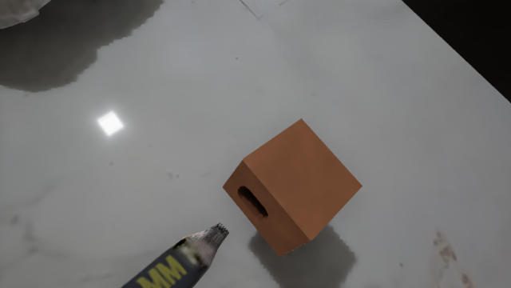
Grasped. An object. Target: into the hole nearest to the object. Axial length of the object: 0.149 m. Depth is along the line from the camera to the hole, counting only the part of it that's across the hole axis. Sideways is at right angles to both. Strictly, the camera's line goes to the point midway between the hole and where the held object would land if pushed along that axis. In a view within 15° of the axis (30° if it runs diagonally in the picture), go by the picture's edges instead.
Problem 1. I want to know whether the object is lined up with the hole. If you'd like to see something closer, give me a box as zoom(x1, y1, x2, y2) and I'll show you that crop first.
zoom(120, 118, 290, 288)
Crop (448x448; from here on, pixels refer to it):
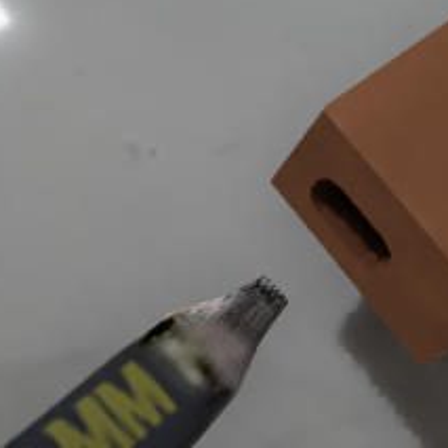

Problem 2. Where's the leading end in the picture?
(276, 289)

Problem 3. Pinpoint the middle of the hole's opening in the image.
(349, 225)

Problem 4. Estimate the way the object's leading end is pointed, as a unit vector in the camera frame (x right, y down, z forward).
[0.67, -0.49, 0.56]

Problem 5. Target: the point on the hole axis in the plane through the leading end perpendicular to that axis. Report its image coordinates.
(274, 287)

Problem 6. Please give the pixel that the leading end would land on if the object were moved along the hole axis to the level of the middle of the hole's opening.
(351, 226)

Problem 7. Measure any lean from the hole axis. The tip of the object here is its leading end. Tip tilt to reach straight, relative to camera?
2° away from the camera.

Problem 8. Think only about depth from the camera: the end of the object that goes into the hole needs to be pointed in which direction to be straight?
Away from the camera

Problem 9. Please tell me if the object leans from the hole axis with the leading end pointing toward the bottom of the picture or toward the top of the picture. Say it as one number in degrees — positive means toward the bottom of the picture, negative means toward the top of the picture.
-1

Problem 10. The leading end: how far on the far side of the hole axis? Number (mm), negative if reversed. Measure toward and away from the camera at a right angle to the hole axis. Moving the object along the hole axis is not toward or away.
0
